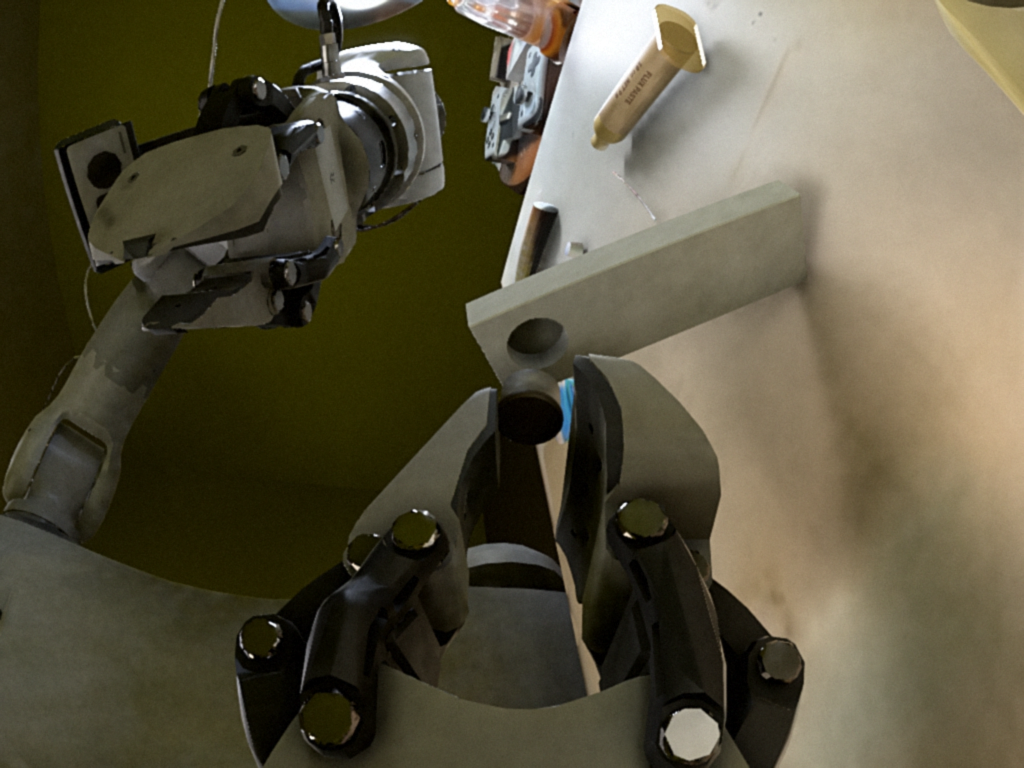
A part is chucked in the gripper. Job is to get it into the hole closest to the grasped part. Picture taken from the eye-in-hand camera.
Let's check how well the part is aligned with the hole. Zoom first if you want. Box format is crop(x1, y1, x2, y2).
crop(430, 300, 620, 490)
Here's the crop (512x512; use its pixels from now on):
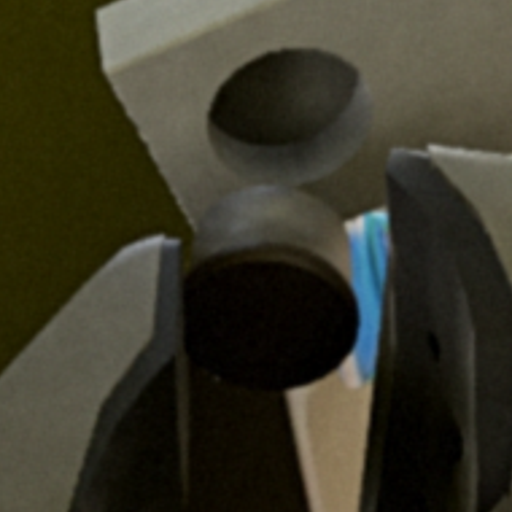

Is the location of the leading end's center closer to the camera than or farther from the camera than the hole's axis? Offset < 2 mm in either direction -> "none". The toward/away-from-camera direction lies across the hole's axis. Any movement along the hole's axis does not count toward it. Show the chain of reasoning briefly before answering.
Leading end at [271, 249], hole at [290, 119]
Gap along the axis ≈ 8.4 mm
Pushed straight in, it lands at [258, 194]
Its miss has a component of 63.9 px farther from the camera
Scale that way ≈ 8.23 px/mm
Offset = 63.9 / 8.23 = 7.8 mm
Final answer: farther

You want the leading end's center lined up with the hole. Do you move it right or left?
right

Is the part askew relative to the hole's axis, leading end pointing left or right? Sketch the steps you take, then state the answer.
Leading end at [271, 249]
10 mm back along its center line: [266, 320]
If it were straight, that would be at [290, 322]
The difference has a component of 22.2 px left
At about 11.37 px/mm, that's 22.2 / 11.37 = 2.0 mm
Its tail end leans asin(2.0 / 10) = 12° that way, so its leading end points right
Final answer: right

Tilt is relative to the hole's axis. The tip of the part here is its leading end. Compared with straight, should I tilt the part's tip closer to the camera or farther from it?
Closer to the camera.

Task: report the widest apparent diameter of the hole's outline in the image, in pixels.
169

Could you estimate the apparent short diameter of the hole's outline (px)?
135

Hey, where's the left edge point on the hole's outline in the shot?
[209, 141]

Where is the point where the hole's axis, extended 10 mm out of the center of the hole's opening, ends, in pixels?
[310, 183]

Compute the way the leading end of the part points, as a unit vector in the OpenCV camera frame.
[0.07, -0.61, 0.79]

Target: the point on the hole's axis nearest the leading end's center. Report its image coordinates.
[306, 172]
